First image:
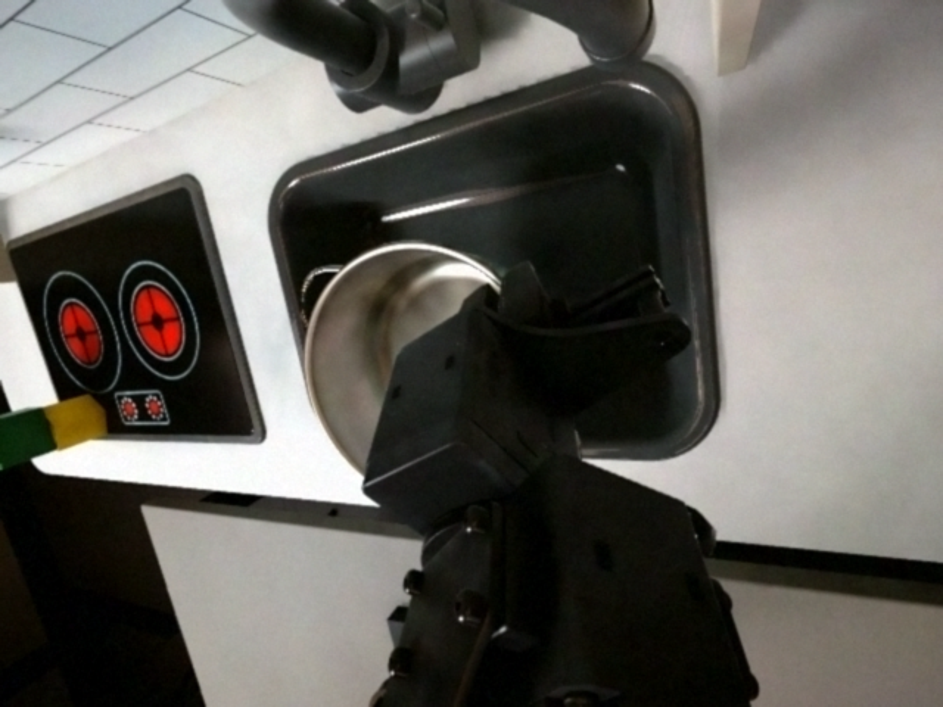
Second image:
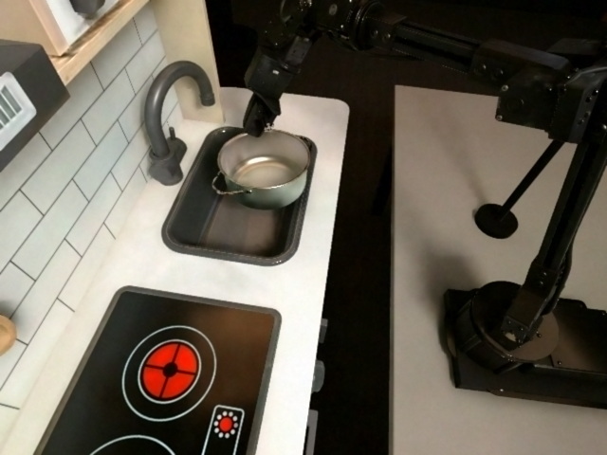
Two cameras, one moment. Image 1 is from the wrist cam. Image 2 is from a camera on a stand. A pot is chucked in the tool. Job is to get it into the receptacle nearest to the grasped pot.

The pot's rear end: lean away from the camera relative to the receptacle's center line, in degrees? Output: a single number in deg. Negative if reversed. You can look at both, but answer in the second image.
+4

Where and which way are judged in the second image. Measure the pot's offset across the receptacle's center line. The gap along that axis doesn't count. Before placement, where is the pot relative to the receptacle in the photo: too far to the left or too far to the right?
It's too far to the right.

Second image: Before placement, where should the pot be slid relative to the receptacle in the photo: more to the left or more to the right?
It should be slid more to the left.

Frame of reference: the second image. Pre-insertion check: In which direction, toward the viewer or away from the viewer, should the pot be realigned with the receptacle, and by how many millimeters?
Away from the viewer, 8.4 mm

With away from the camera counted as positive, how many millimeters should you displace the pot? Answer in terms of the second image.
8.4 mm

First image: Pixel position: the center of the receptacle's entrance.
(454, 300)

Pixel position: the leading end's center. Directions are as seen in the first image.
(462, 356)

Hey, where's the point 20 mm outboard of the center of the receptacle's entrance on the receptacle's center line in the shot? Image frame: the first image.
(435, 306)

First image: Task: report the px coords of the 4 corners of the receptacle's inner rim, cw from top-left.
(266, 188), (672, 61), (704, 448), (326, 440)

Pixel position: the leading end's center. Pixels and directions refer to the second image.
(267, 185)

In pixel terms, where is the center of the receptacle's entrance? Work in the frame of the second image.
(246, 184)

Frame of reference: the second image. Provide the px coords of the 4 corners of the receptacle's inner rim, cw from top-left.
(215, 126), (314, 139), (288, 261), (160, 241)

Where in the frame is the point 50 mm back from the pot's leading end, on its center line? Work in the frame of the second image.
(264, 157)

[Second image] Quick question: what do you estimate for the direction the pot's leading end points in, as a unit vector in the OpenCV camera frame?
[-0.02, 0.64, 0.77]

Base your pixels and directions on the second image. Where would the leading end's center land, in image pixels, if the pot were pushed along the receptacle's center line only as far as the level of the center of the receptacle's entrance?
(267, 186)

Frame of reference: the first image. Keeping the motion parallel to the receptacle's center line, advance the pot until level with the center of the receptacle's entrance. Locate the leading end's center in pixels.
(465, 354)
